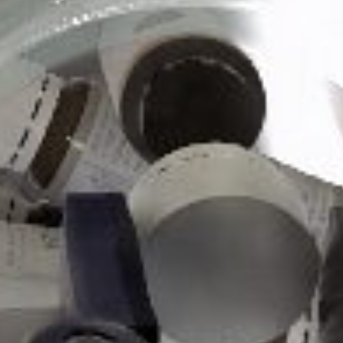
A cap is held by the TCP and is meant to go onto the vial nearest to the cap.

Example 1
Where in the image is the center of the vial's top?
(200, 120)
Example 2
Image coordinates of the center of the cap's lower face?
(209, 217)
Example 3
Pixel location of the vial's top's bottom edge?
(198, 177)
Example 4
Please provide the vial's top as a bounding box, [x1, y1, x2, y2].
[142, 64, 258, 175]
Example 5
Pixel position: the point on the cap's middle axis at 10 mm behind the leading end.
(221, 260)
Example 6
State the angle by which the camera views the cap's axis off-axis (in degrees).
30.7
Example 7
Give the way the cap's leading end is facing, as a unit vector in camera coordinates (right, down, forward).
[0.06, -0.40, 0.92]
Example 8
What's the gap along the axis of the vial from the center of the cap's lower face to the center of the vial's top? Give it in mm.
50 mm
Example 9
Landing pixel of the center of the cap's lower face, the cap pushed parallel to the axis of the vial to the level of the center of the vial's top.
(165, 121)
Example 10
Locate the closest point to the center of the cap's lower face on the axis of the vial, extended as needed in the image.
(254, 216)
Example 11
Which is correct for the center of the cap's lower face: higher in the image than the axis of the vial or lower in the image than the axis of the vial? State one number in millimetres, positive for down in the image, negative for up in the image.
0
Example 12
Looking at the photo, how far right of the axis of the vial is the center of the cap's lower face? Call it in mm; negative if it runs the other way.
-5
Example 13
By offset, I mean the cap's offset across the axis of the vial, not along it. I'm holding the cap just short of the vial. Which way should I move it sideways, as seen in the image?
Right.
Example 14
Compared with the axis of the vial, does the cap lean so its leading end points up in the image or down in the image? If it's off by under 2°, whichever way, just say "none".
up
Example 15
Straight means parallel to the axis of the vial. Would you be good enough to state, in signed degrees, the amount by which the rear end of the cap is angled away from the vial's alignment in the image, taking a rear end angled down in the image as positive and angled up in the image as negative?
+12.4°
